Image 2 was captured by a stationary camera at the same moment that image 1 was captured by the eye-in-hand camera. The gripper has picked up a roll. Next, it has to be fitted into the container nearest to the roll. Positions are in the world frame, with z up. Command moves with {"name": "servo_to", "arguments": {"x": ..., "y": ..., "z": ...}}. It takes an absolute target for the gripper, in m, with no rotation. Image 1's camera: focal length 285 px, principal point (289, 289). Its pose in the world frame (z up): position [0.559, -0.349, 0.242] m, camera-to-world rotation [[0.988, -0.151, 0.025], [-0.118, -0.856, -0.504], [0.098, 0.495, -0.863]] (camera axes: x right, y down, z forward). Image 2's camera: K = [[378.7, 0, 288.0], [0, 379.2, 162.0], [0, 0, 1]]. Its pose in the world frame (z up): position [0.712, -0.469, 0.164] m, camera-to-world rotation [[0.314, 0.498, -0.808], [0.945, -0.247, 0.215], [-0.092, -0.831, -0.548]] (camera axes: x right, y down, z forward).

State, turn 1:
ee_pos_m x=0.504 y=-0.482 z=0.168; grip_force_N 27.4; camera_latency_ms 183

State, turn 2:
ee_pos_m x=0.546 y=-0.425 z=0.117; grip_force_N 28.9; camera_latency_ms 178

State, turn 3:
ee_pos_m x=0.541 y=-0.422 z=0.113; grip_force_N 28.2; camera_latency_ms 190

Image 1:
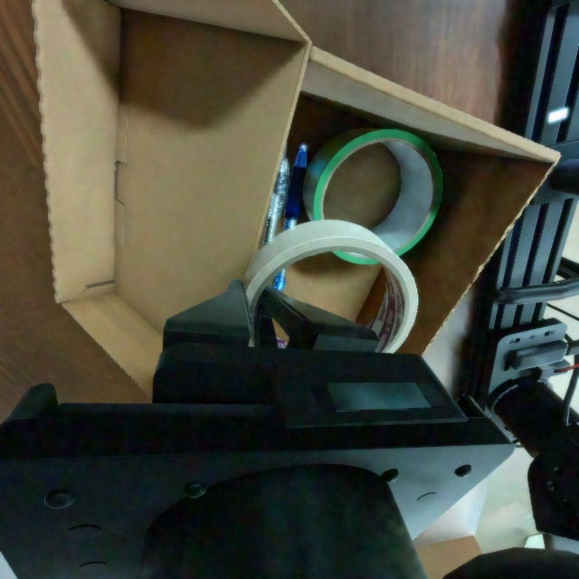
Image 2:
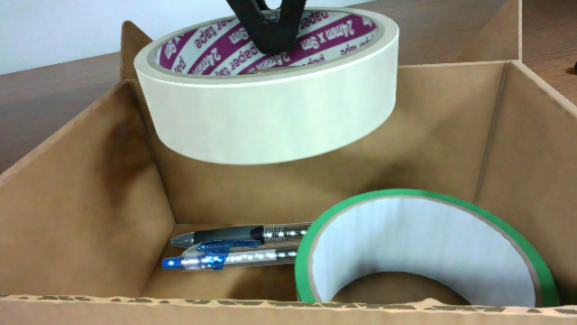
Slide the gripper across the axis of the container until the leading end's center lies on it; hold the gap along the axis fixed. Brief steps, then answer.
Now at x=0.541 y=-0.422 z=0.113
Move by x=0.025 y=-0.001 z=0.000
x: 0.541 + 0.025 = 0.566
y: -0.422 - 0.001 = -0.423
z: 0.113 + 0.000 = 0.113
Answer: {"name": "servo_to", "arguments": {"x": 0.566, "y": -0.423, "z": 0.113}}

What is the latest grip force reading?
28.2 N

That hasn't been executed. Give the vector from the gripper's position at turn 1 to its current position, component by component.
x=0.037 y=0.060 z=-0.055
